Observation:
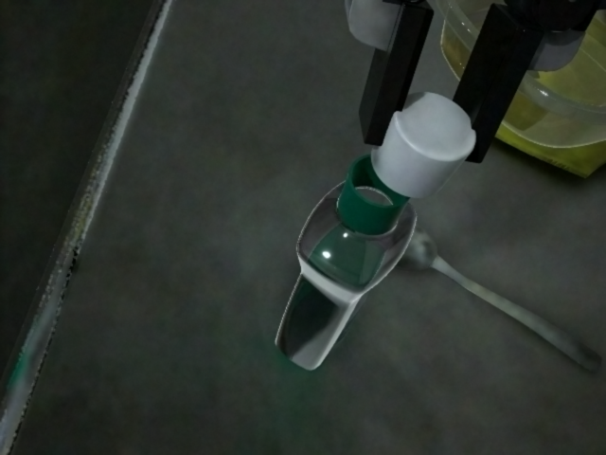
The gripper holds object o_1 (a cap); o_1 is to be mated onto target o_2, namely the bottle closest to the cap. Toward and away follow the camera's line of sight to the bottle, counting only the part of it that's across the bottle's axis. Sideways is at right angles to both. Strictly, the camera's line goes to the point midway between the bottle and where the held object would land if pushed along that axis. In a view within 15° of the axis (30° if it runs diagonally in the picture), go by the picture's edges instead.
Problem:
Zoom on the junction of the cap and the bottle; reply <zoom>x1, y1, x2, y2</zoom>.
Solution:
<zoom>310, 70, 490, 250</zoom>
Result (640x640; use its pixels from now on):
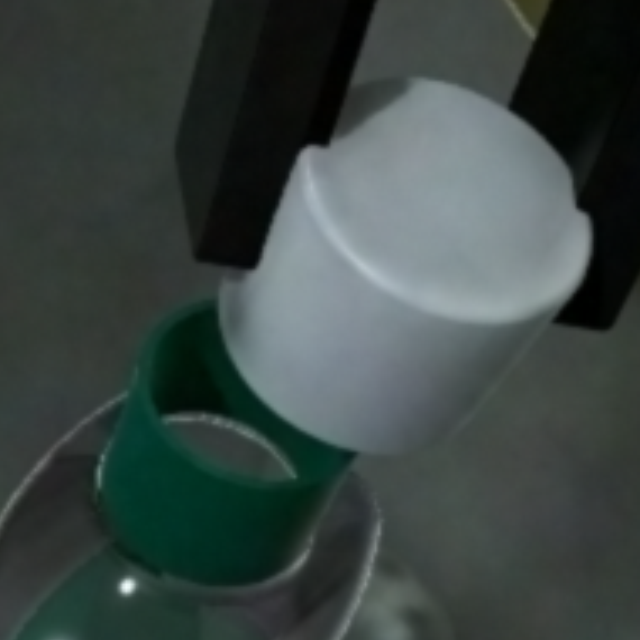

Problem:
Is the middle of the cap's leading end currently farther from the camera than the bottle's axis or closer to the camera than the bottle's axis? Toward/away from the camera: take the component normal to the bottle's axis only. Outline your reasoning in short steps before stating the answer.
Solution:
Lower end at [352, 335], bottle at [254, 390]
Gap along the axis ≈ 6.3 mm
Pushed straight on, it lands at [329, 381]
Its miss has a component of 38.4 px farther from the camera
Scale that way ≈ 8.97 px/mm
Offset = 38.4 / 8.97 = 4.3 mm
Answer: Farther

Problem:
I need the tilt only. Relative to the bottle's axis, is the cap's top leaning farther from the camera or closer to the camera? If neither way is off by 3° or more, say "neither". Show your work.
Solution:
If it were straight, the cap would be seen about 44° from end-on
It's seen about 44° from end-on
Its top leans 44 - 44 = 0°
Answer: neither
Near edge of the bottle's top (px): [212, 476]
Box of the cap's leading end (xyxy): [217, 222, 485, 456]
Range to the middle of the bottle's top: 14.9 cm
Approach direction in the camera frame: [-0.14, 0.52, 0.84]
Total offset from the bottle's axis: 6.8 mm
